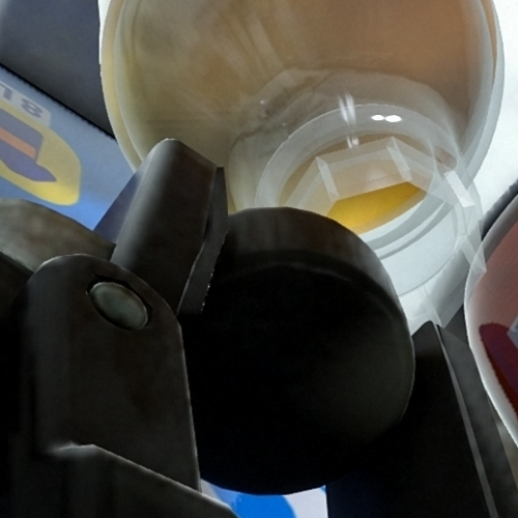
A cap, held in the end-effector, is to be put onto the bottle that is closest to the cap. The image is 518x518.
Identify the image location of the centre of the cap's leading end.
[270, 328]
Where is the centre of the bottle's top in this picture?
[389, 265]
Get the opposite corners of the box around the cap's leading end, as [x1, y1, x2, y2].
[136, 205, 397, 442]
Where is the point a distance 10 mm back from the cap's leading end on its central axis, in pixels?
[277, 368]
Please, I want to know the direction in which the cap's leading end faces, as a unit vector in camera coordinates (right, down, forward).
[-0.18, -0.36, 0.91]
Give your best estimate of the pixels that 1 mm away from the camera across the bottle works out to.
7.2
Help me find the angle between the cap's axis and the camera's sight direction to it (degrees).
25.6°
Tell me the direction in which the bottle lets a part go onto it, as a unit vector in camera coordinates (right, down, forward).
[-0.21, -0.48, 0.85]
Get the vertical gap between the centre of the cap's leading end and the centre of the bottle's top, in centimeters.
0.39 cm
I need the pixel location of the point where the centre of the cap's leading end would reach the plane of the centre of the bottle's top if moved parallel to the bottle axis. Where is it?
[266, 311]
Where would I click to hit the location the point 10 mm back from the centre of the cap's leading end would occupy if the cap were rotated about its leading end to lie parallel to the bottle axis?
[280, 378]
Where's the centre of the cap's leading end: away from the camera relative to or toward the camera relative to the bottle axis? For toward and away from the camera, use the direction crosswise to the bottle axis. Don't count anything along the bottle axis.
away
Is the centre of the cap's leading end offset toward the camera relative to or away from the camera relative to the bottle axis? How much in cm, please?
away, 0.10 cm
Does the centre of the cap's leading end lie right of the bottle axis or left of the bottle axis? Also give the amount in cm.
left, 1.54 cm
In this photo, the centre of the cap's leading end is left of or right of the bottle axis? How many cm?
left, 1.54 cm
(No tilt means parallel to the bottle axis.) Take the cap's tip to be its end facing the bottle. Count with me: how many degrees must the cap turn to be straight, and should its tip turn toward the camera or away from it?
7.4 degrees, toward the camera.
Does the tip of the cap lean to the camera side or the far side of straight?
It leans to the far side, by 7.4°.
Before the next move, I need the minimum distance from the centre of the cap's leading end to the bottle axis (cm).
1.54 cm
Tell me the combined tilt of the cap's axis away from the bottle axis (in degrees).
7.4°
